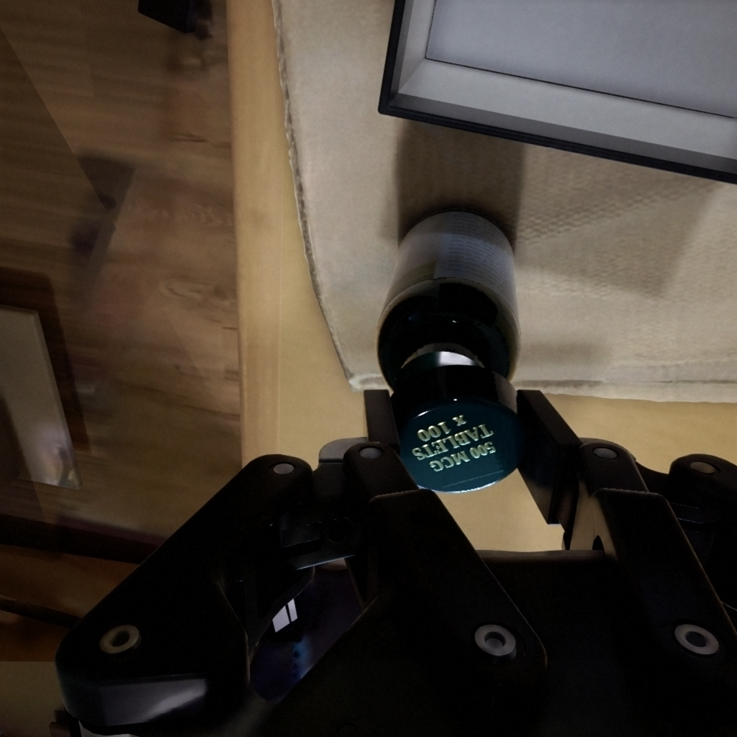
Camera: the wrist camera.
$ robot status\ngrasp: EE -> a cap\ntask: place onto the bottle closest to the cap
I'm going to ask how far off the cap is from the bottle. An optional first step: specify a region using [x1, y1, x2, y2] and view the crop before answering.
[330, 280, 530, 480]
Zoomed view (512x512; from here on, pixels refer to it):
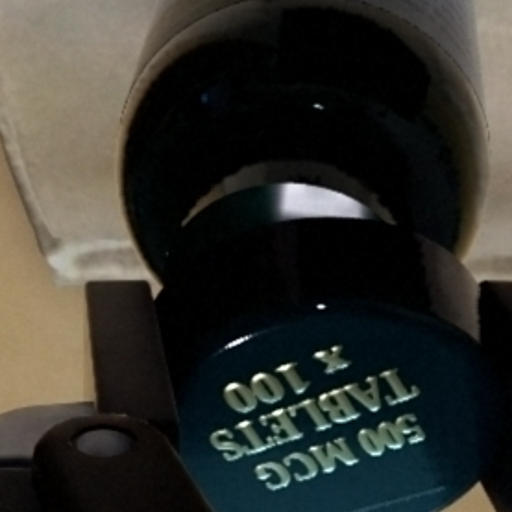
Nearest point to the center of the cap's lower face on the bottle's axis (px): (283, 343)
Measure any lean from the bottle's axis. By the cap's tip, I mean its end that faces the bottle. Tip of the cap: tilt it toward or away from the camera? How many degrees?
Away, 7°
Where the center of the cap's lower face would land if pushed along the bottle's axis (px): (316, 292)
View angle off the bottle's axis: 36°
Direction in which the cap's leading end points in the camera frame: [0.01, -0.65, 0.76]
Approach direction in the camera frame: [0.16, -0.55, 0.82]
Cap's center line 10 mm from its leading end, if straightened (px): (309, 401)
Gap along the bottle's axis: 10.3 mm
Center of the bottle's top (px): (288, 290)
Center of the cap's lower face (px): (313, 345)
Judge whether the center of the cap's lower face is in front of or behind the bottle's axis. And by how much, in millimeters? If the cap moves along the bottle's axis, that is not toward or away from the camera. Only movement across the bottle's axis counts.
In front, 0.1 mm
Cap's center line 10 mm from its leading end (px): (322, 410)
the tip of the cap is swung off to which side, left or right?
left
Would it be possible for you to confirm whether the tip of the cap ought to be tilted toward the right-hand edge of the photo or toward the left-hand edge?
It ought to be tilted toward the right-hand edge.
